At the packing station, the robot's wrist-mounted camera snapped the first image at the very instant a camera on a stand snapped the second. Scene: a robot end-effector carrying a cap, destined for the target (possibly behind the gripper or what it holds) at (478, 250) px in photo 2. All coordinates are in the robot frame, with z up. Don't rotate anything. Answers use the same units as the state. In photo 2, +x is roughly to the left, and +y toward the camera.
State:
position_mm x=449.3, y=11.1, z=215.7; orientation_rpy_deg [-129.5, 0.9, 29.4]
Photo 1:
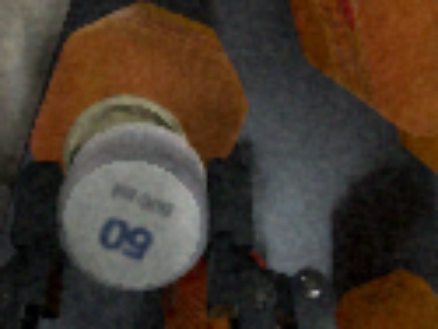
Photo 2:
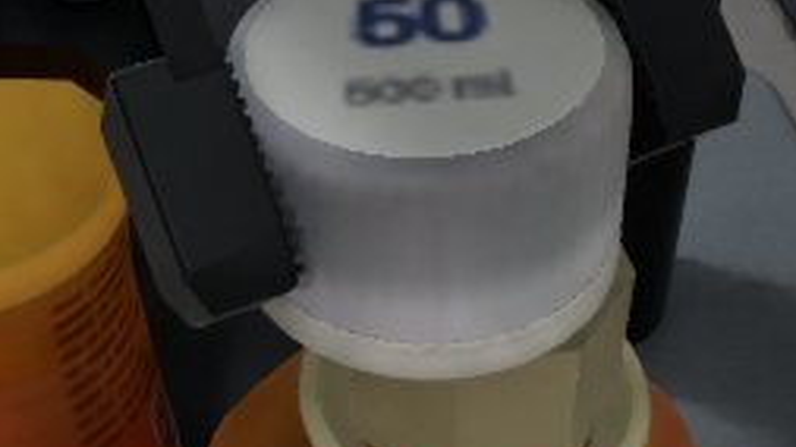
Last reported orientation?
[-129.5, 0.9, 29.4]
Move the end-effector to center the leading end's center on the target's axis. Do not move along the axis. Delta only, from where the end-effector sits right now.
x=-4.6, y=-1.2, z=0.0
